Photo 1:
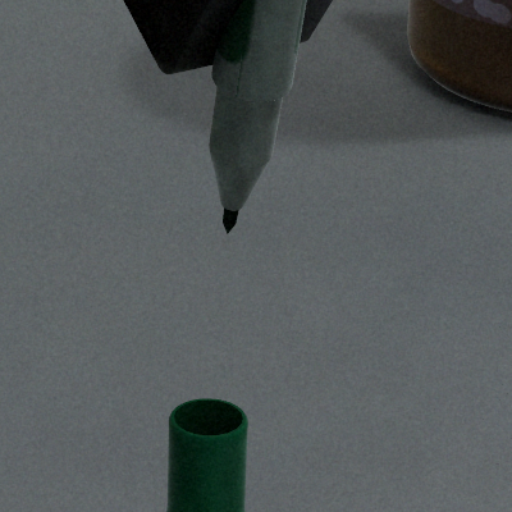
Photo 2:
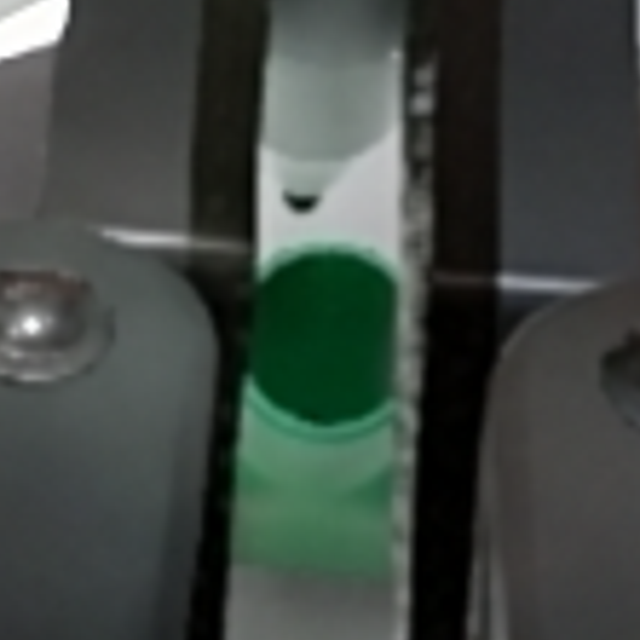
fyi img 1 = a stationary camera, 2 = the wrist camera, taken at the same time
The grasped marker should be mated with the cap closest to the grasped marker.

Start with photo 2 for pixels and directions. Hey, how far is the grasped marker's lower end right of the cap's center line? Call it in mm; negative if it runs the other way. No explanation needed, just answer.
-2.4
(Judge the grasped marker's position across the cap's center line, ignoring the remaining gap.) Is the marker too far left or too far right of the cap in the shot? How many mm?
Left, 2.4 mm
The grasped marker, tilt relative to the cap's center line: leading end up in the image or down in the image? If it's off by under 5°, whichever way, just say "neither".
down
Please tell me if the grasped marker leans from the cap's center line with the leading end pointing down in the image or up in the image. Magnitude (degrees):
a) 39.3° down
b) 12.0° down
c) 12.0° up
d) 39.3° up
b
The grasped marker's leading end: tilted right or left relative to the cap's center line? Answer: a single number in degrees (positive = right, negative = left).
-1.5
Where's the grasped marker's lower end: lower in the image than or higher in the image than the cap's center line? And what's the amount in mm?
lower, 0.1 mm
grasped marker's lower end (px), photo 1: (227, 234)
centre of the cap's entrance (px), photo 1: (208, 417)
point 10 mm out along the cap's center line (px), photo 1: (210, 353)
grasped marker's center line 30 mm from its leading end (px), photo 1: (257, 45)
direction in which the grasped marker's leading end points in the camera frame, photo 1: [-0.12, 0.77, 0.63]
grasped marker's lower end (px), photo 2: (299, 215)
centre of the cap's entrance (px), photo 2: (328, 337)
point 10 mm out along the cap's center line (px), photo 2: (335, 295)
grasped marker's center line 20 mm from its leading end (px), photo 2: (325, 15)
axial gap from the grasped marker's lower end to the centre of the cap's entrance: 27.3 mm
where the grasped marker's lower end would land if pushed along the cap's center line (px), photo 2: (283, 338)
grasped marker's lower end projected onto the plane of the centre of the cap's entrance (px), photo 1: (222, 412)
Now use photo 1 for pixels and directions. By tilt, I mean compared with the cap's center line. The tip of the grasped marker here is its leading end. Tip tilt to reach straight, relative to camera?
10.6° toward the camera.
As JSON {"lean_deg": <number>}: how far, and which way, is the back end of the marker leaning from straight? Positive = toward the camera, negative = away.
{"lean_deg": 10.6}
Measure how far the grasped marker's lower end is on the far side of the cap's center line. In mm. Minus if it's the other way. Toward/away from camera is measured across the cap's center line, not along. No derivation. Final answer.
+1.4
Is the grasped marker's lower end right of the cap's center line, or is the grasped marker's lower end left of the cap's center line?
right
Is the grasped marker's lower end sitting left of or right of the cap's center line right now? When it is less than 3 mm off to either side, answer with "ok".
ok
